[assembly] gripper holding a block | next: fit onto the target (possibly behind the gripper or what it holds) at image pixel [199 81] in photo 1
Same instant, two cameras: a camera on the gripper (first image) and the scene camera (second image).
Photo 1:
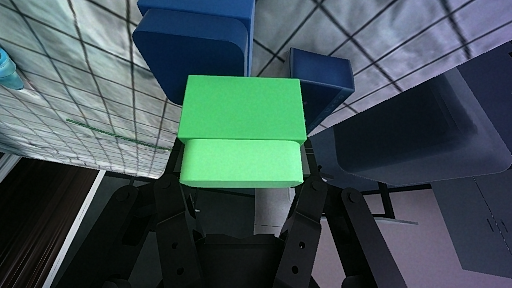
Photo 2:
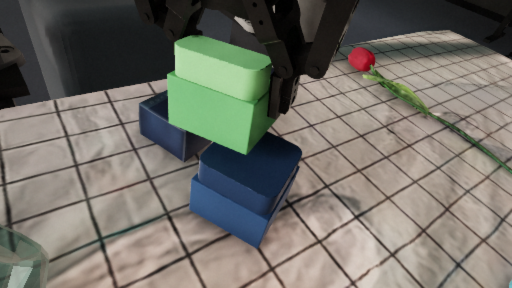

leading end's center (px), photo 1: (245, 107)
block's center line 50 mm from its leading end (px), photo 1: (243, 176)
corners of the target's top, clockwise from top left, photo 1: (123, 26), (245, 42), (244, 113), (171, 105)
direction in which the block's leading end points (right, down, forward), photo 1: [0.00, -0.93, 0.36]
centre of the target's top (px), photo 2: (253, 154)
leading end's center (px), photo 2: (228, 119)
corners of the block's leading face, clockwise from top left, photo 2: (168, 123), (214, 91), (280, 115), (246, 155)
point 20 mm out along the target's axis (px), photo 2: (259, 133)
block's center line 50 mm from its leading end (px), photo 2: (234, 55)
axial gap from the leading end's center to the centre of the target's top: 6.4 mm
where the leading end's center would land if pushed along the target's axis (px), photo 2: (227, 125)
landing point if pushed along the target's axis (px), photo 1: (246, 101)
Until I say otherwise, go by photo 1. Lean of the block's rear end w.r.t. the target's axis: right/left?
right
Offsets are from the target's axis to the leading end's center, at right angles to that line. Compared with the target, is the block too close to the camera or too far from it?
Too far
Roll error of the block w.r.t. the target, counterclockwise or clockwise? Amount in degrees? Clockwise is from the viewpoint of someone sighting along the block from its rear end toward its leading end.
counterclockwise, 1°
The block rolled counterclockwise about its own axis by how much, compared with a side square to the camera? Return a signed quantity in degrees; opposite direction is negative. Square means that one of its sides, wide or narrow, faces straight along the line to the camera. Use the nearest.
1
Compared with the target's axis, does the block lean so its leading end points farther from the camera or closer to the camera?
closer
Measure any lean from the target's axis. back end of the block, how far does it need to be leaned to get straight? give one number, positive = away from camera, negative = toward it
-3°
